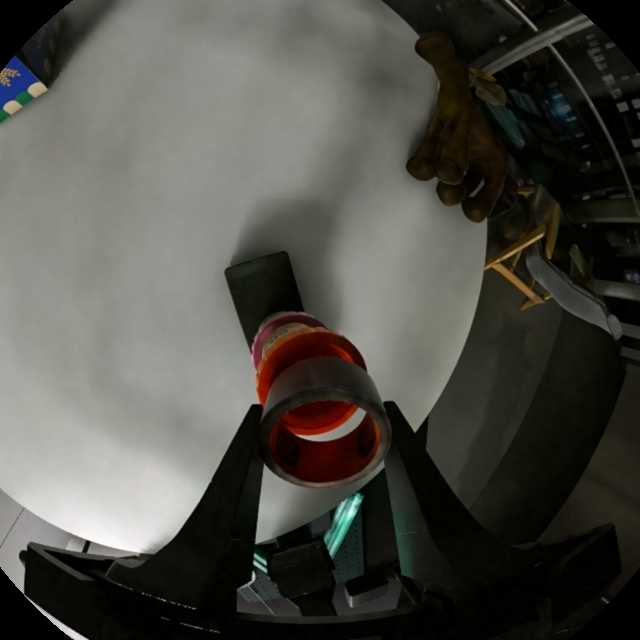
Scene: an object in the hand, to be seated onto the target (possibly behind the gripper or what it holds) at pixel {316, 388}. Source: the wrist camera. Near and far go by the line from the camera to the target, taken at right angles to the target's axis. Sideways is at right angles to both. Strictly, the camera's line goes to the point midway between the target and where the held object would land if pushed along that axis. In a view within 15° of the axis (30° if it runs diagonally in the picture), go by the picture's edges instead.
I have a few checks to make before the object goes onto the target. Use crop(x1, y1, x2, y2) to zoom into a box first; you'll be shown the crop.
crop(190, 280, 430, 520)
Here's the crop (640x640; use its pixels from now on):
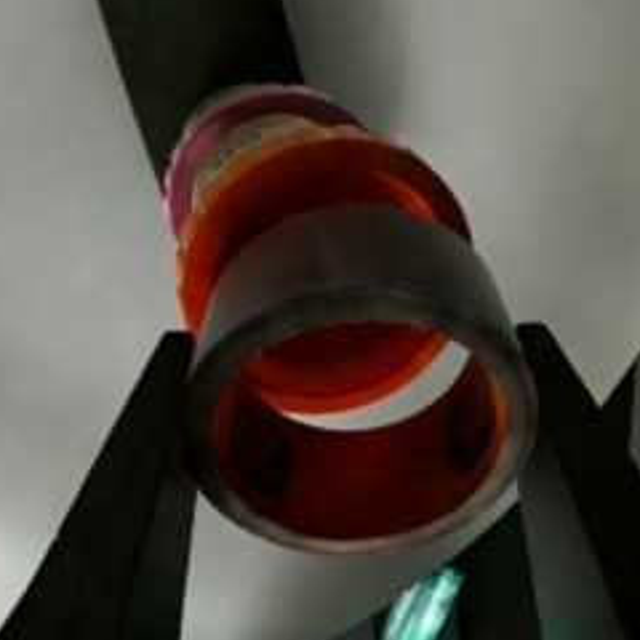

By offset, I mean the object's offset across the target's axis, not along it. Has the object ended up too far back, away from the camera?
Yes

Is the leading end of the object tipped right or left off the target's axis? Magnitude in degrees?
Right, 14.7°

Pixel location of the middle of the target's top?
[336, 290]

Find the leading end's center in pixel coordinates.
[354, 338]

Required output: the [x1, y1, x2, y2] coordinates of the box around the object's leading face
[205, 202, 500, 448]

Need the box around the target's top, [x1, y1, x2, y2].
[182, 140, 474, 418]

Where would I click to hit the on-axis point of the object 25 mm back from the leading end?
[362, 442]

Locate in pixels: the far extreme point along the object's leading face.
[418, 435]

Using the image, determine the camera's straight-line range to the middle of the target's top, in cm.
12.1 cm

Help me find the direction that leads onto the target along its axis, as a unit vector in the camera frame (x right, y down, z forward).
[-0.28, -0.18, 0.94]

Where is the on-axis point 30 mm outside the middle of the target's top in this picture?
[400, 383]

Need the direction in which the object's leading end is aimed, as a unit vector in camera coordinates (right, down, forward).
[-0.03, -0.26, 0.97]

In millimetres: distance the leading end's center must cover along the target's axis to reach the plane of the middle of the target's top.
7 mm

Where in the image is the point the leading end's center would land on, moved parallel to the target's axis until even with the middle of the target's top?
[341, 317]

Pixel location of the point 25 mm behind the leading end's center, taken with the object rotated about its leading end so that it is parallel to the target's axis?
[411, 425]

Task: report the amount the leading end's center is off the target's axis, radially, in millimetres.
5 mm
